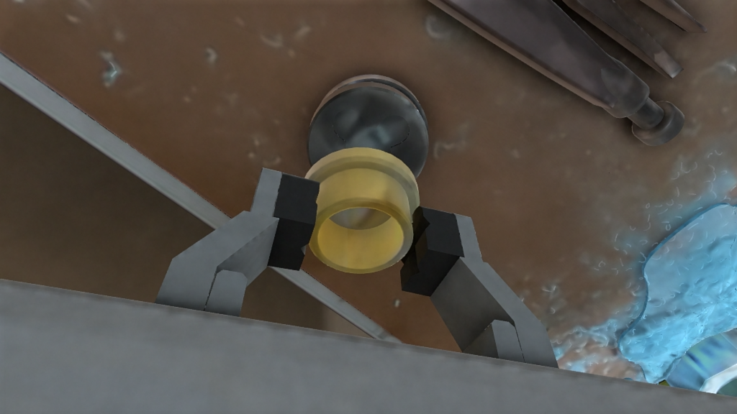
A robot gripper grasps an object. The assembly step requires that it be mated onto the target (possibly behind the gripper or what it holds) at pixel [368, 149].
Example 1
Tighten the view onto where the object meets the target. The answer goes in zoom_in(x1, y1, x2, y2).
zoom_in(210, 10, 490, 290)
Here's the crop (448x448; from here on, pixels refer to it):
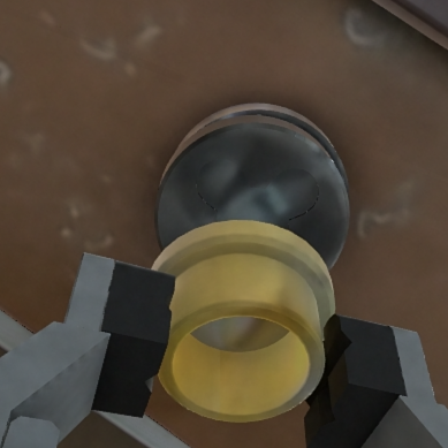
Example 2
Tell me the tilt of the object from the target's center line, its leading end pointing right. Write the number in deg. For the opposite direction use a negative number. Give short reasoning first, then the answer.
Leading end at (239, 299)
10 mm back along its center line: (240, 336)
If it were straight, that would be at (241, 326)
The difference has a component of 2.3 px left
At about 5.93 px/mm, that's 2.3 / 5.93 = 0.4 mm
Its back end leans asin(0.4 / 10) = 2° that way, so its leading end points right
Final answer: 2
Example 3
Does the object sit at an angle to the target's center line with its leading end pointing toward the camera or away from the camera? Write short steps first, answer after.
If it were straight, the object would be seen about 26° from end-on
It's seen about 39° from end-on
Its back end leans 39 - 26 = 13° away from the camera, so its leading end points toward the camera
Final answer: toward
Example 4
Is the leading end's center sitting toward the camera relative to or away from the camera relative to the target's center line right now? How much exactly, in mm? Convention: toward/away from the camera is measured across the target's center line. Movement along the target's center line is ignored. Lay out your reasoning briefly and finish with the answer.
Leading end at (239, 299), target at (252, 222)
Gap along the axis ≈ 54.7 mm
Pushed straight on, it lands at (232, 202)
Its miss has a component of 22.3 px toward the camera
Scale that way ≈ 3.8 px/mm
Offset = 22.3 / 3.8 = 5.9 mm
Final answer: toward, 5.9 mm
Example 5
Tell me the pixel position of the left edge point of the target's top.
(154, 233)
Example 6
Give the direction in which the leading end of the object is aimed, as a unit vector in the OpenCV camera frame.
[-0.03, -0.64, 0.77]
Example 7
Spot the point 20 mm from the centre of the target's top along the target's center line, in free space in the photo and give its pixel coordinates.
(256, 253)
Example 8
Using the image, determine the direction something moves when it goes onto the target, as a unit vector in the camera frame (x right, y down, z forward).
[-0.05, -0.46, 0.89]
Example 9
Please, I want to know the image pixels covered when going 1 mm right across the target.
3.9
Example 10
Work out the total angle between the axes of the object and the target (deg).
13°
